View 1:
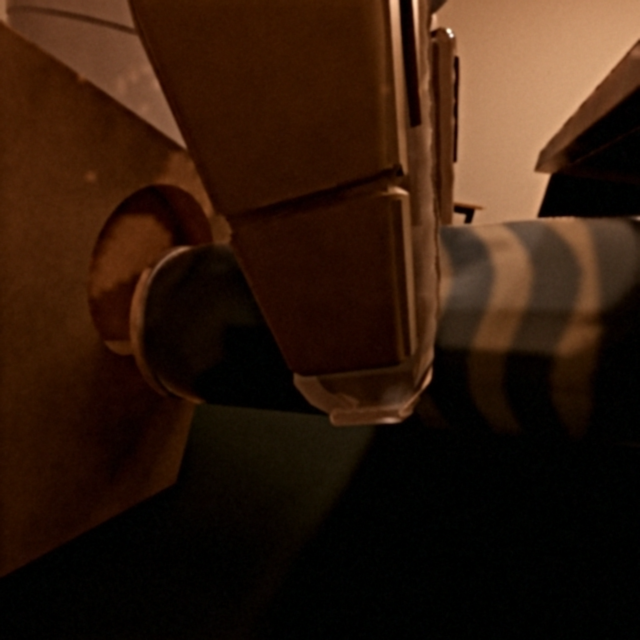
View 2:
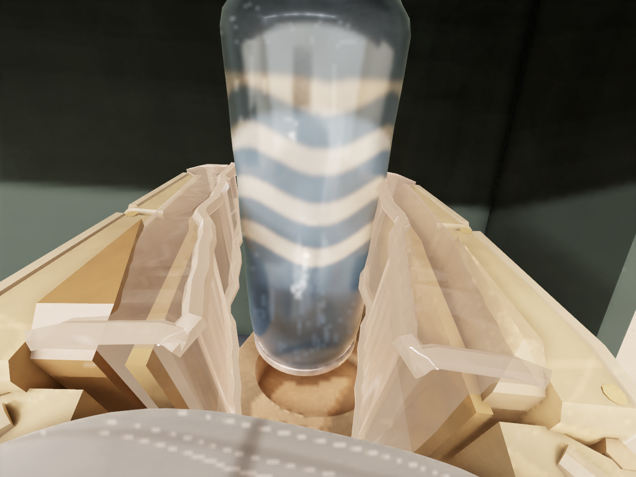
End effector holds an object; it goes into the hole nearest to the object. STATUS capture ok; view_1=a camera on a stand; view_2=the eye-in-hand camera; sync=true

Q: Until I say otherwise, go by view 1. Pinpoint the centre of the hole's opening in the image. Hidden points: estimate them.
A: (162, 274)

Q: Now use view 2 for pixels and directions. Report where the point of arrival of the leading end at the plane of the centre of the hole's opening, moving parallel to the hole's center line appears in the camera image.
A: (305, 341)

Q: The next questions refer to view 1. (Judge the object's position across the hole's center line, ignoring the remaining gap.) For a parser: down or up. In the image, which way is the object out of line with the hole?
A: down

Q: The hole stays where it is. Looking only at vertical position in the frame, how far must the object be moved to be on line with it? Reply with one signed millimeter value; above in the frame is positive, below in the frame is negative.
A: +12.9 mm

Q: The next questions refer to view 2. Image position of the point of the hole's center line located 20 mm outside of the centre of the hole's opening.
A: (318, 326)

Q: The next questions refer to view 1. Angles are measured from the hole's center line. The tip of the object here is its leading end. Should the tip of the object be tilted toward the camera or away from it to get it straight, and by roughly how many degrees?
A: Toward the camera, 5°

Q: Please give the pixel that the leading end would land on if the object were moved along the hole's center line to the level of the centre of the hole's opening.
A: (171, 318)

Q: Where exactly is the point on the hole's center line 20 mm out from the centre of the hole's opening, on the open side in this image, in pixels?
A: (215, 289)

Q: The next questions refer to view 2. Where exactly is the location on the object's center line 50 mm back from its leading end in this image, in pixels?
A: (308, 247)

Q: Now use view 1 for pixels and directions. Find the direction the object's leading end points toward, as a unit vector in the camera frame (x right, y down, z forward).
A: [-0.93, -0.01, 0.36]

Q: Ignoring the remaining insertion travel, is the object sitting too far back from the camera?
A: Yes.

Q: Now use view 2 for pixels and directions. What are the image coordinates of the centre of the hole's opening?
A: (316, 363)

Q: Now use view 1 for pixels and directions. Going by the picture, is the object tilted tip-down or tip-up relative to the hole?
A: tip-down

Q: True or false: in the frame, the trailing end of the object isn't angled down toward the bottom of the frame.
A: True

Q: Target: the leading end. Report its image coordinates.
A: (188, 323)

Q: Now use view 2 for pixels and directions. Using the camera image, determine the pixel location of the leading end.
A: (305, 329)

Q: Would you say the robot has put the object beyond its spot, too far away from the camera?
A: Yes
